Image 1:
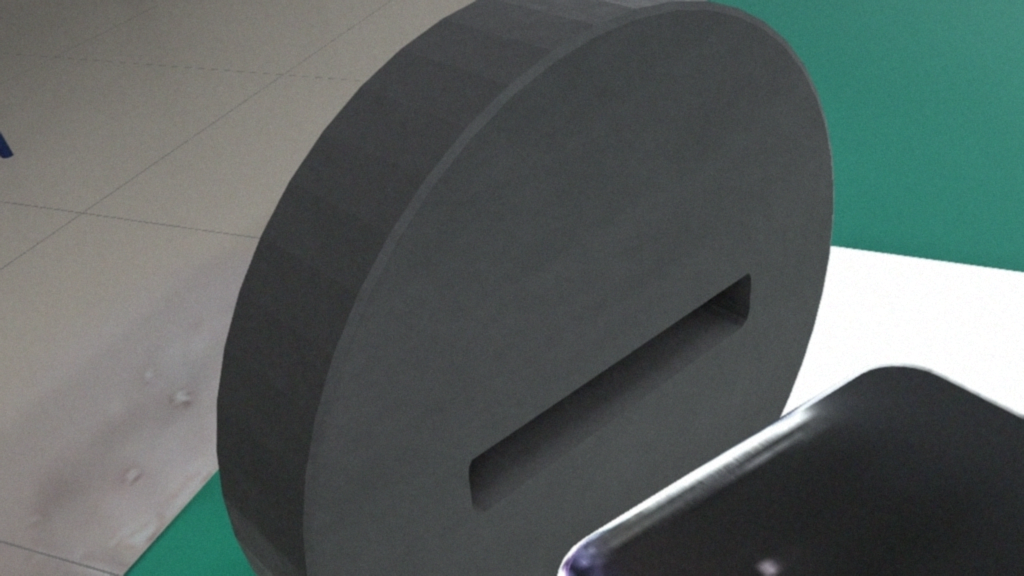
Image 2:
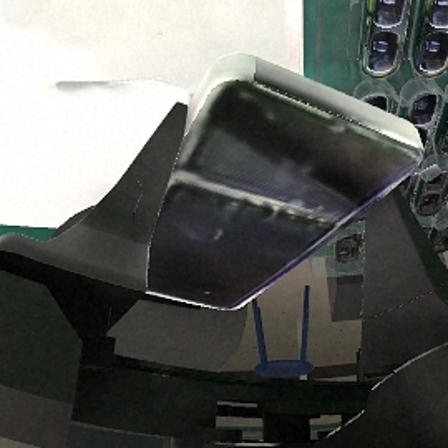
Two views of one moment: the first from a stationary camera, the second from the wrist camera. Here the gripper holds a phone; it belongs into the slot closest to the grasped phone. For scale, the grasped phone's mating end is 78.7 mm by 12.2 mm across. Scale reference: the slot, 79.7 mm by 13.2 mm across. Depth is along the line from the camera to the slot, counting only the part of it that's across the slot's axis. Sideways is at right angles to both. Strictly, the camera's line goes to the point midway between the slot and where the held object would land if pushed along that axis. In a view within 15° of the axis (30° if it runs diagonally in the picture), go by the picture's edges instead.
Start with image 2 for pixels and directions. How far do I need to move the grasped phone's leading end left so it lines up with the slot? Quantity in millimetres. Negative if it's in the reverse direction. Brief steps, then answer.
Leading end at (173, 290), slot at (142, 290)
Gap along the axis ≈ 35.4 mm
Pushed straight in, it lands at (164, 309)
Its miss has a component of 27.3 px right
Scale that way ≈ 1.55 px/mm
Offset = 27.3 / 1.55 = 17.6 mm
=> 17.6

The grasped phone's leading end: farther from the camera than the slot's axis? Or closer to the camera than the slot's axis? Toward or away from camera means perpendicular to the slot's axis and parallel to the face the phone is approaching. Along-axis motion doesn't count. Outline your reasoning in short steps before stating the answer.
Image 2: leading end at (173, 290), slot at (142, 290)
Image 1: leading end at (727, 471), slot at (625, 383)
Let g be the gap along the axis, d the offset away from image 2's camera, and s the offset to the right in image 2
s ≈ 17.6 mm
In image 2 it looks 5.3 mm out along the axis: 0.37 g + 0.93 d - 0.07 s = 5.3
In image 1 it looks 20.3 mm out along the axis: 0.85 g + 0.3 d - 0.43 s = 20.3
Solving: g = 35.3 mm, d = -7.0 mm
=> closer

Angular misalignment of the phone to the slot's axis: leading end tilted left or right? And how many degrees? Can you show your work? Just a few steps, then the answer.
Leading end at (173, 290)
50 mm back along its center line: (202, 258)
If it were straight, that would be at (189, 254)
The difference has a component of 13.3 px right
At about 2.06 px/mm, that's 13.3 / 2.06 = 6.5 mm
Its back end leans asin(6.5 / 50) = 7° that way, so its leading end points left
=> left, 7 degrees
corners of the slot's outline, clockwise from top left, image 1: (466, 463), (751, 270), (748, 322), (474, 519)
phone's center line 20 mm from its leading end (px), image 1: (830, 543)
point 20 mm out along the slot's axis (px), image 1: (709, 429)
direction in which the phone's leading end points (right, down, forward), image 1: [-0.58, -0.39, 0.72]
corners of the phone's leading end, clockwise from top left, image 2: (117, 267), (227, 293), (227, 311), (114, 285)
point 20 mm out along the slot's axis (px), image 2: (145, 279)
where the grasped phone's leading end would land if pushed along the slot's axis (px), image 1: (565, 378)
